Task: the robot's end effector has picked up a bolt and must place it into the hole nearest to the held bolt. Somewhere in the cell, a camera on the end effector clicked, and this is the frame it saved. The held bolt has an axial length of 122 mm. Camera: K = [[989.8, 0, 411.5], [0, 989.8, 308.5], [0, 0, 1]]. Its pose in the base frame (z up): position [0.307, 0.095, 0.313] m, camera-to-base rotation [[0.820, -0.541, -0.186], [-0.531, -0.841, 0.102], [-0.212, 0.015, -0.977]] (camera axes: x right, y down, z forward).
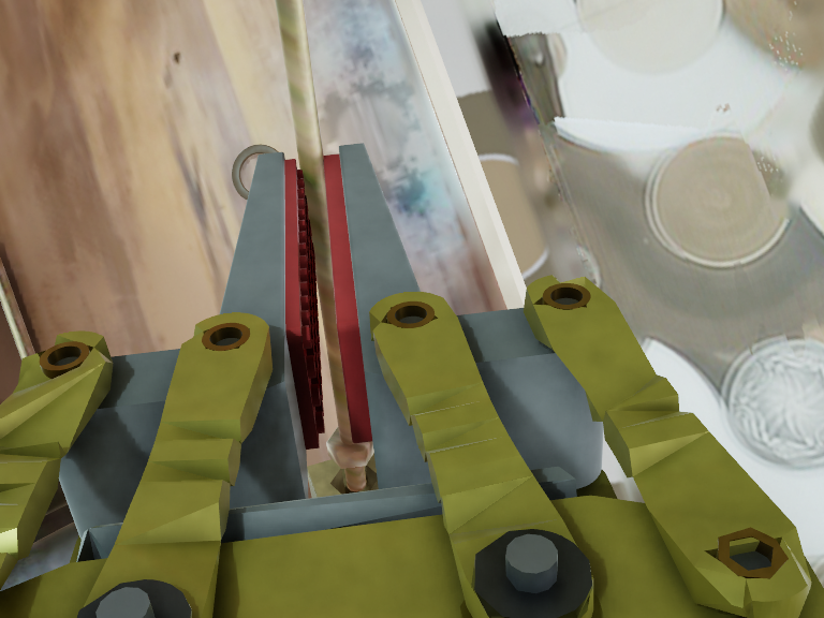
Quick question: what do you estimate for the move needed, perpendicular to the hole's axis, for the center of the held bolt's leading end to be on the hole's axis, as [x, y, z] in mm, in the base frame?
[-0.3, 2.1, -2.7]
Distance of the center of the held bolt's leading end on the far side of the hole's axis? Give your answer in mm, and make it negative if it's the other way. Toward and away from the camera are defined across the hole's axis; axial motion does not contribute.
-3.4
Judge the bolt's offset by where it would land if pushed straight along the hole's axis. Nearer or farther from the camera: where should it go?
farther
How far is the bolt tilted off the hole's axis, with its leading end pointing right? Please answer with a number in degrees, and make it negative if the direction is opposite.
-0.8
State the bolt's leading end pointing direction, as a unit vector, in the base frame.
[-0.49, -0.64, -0.59]
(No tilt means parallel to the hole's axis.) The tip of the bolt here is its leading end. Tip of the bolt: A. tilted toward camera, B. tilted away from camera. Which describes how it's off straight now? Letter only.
B
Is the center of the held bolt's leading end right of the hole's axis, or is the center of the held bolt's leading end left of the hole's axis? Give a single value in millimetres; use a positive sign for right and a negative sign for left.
+0.3
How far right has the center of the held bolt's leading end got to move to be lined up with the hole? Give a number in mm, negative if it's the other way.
-0.3
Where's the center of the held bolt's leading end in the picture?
(356, 484)
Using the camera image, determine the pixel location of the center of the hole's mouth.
(354, 479)
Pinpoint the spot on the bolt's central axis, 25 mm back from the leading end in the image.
(345, 404)
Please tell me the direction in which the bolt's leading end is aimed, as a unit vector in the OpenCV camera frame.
[0.06, 0.80, 0.60]
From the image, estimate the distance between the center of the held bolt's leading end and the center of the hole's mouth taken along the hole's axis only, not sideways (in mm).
1.4
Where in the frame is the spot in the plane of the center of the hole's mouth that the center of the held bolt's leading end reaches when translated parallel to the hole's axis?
(357, 489)
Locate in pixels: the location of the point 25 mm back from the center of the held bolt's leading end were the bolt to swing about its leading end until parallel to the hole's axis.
(342, 396)
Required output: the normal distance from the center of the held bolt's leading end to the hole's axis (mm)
3.4
